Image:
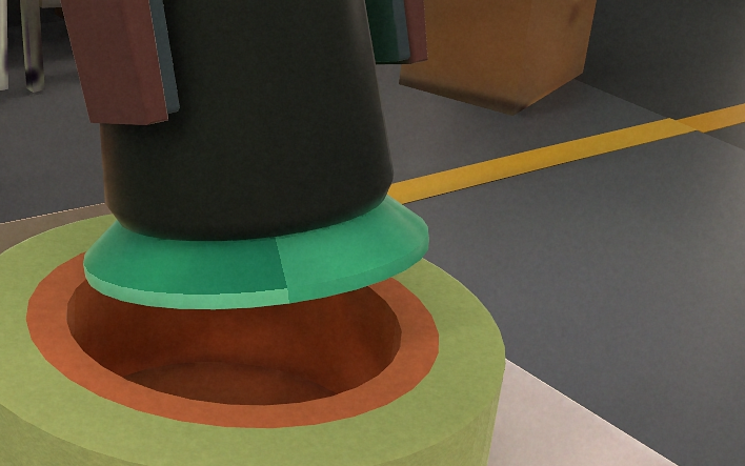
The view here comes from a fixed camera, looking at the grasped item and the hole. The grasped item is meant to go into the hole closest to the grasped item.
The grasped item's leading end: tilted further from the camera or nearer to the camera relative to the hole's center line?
Nearer

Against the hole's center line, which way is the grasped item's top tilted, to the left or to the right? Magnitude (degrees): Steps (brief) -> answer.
Leading end at (258, 253)
30 mm back along its center line: (243, 110)
If it were straight, that would be at (270, 116)
The difference has a component of 27.3 px to the left
At about 5.07 px/mm, that's 27.3 / 5.07 = 5.4 mm
Its top leans asin(5.4 / 30) = 10° that way, so its leading end points to the right
Answer: Left, 10 degrees

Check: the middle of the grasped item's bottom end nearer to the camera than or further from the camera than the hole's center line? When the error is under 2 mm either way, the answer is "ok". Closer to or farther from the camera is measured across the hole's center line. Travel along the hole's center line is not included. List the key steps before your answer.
Leading end at (258, 253), hole at (236, 317)
Gap along the axis ≈ 17.5 mm
Pushed straight in, it lands at (251, 328)
Its miss has a component of 9.5 px nearer to the camera
Scale that way ≈ 2.26 px/mm
Offset = 9.5 / 2.26 = 4.2 mm
Answer: Nearer

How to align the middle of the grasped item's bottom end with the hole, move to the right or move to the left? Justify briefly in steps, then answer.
Leading end at (258, 253), hole at (236, 317)
Gap along the axis ≈ 17.5 mm
Pushed straight in, it lands at (251, 328)
Its miss has a component of 16.0 px to the right
Scale that way ≈ 4.73 px/mm
Offset = 16.0 / 4.73 = 3.4 mm
Answer: Left
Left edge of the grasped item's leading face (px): (86, 268)
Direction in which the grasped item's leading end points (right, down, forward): [0.07, 0.96, 0.28]
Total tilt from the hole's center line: 14 degrees
